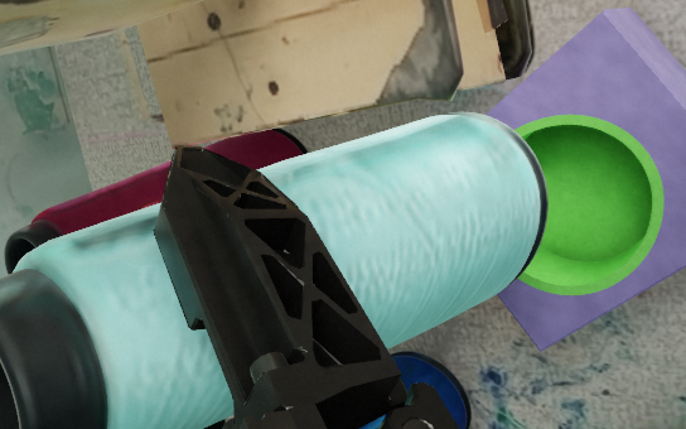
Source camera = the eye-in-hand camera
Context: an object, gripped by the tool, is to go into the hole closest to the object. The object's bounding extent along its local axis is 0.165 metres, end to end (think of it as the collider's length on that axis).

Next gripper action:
Tilt the object's back end 6° to the right and 3° toward the bottom of the picture, pivoting on its leading end. Move the object 21.8 mm to the right and 13.3 mm toward the bottom of the picture. Then guide it straight in.
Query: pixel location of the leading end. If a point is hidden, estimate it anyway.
(457, 204)
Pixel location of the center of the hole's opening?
(562, 205)
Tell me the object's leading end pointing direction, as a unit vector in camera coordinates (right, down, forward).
[0.59, -0.16, 0.79]
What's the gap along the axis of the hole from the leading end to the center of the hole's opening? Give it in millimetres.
61.5 mm
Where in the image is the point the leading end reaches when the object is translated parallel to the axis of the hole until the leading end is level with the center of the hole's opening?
(515, 168)
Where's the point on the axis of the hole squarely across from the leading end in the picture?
(512, 250)
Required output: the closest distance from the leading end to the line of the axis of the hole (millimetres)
25.6 mm
